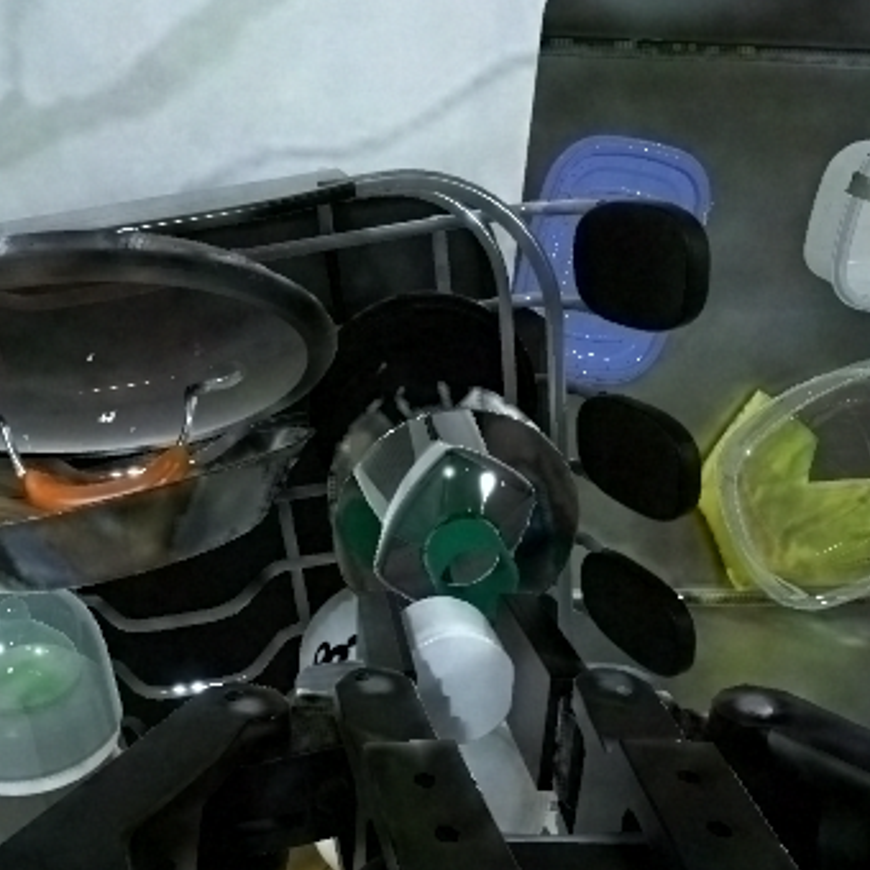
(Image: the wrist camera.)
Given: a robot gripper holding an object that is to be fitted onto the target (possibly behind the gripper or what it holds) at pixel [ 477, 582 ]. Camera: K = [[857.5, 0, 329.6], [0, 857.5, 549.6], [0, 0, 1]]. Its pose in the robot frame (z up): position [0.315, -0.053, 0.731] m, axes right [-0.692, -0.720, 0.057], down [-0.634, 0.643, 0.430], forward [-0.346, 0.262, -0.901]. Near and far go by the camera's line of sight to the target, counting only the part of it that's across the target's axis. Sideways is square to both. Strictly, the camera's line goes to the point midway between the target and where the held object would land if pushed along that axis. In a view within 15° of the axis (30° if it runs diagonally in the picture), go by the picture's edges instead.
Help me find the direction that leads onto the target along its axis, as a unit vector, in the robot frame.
[0.00, 0.00, -1.00]
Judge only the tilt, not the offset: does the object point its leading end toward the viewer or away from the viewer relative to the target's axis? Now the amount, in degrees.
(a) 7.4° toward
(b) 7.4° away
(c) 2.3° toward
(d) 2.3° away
b
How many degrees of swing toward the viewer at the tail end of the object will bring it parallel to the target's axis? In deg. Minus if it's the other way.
-7.4
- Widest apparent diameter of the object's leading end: 116 px
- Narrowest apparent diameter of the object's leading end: 104 px
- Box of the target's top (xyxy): [436, 545, 518, 618]
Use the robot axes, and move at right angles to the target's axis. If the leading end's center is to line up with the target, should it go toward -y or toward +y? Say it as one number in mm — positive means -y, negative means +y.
9
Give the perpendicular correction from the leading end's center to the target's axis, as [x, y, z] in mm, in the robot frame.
[-13.8, -9.0, 0.0]
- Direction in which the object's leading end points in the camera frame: [-0.06, -0.30, 0.95]
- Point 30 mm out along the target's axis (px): (507, 648)
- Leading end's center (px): (437, 650)
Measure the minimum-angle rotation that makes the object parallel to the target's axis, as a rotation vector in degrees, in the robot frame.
[-6, -6, 0]
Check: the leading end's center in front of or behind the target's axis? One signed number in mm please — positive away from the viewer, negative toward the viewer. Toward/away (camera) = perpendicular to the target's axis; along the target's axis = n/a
-9
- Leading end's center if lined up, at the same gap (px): (514, 663)
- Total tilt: 8.0°
